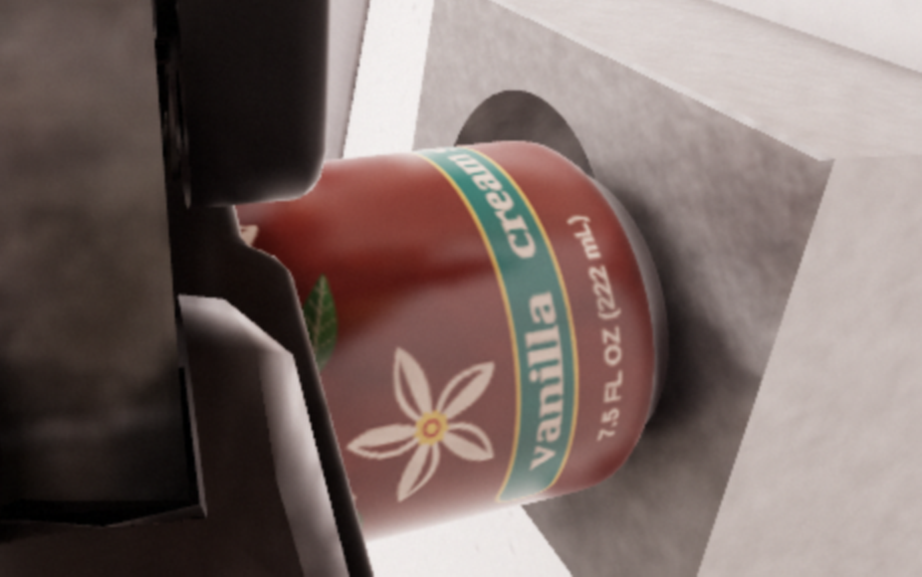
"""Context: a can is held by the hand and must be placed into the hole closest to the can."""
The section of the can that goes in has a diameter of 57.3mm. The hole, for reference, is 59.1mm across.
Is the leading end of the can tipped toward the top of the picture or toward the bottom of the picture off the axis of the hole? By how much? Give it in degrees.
Up, 4°

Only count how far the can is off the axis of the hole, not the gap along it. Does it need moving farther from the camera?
Yes.

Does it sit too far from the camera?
No.

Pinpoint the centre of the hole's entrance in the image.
[512, 244]

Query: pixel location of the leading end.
[575, 304]

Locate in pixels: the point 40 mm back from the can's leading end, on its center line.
[357, 341]

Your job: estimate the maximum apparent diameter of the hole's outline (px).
312 px

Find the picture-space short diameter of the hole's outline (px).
165 px

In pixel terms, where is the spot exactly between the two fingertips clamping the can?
[118, 317]

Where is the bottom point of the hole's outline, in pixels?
[529, 401]

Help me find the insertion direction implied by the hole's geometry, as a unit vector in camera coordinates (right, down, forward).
[0.95, -0.04, 0.31]

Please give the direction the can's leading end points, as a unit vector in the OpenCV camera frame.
[0.94, -0.10, 0.31]

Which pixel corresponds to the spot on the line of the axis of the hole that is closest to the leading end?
[504, 245]

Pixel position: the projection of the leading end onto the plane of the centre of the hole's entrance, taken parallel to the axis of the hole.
[584, 303]
